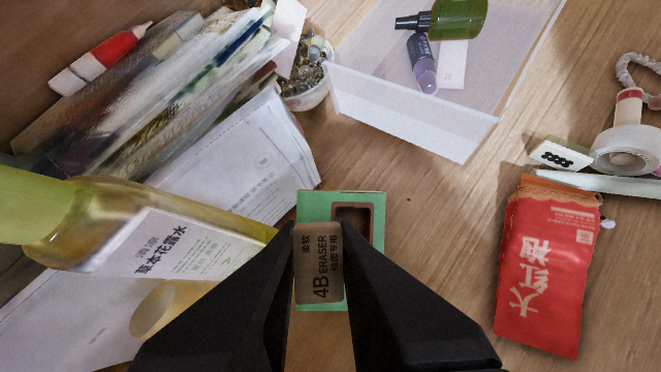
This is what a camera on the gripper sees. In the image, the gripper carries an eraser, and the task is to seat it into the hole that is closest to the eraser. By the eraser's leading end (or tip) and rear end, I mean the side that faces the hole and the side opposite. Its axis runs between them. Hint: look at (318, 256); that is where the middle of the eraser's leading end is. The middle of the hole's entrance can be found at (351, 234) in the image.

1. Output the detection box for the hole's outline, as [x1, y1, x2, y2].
[333, 206, 370, 262]
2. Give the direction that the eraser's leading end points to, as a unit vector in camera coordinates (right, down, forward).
[-0.06, -0.05, 1.00]
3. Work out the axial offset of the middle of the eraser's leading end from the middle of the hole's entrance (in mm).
33.7 mm
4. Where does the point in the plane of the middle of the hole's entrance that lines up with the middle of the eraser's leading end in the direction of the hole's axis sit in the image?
(318, 238)
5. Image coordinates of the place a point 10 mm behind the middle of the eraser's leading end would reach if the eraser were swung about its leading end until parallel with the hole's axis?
(318, 263)
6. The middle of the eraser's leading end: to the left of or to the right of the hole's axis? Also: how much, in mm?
Left, 23.3 mm
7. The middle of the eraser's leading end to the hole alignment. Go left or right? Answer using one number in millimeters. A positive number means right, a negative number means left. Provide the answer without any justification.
23.3
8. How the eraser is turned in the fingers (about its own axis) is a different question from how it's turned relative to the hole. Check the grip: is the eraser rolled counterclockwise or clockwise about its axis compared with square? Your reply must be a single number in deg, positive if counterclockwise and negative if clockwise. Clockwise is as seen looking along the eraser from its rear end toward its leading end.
1
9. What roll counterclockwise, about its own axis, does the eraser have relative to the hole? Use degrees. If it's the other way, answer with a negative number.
3
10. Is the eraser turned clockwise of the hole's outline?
No.
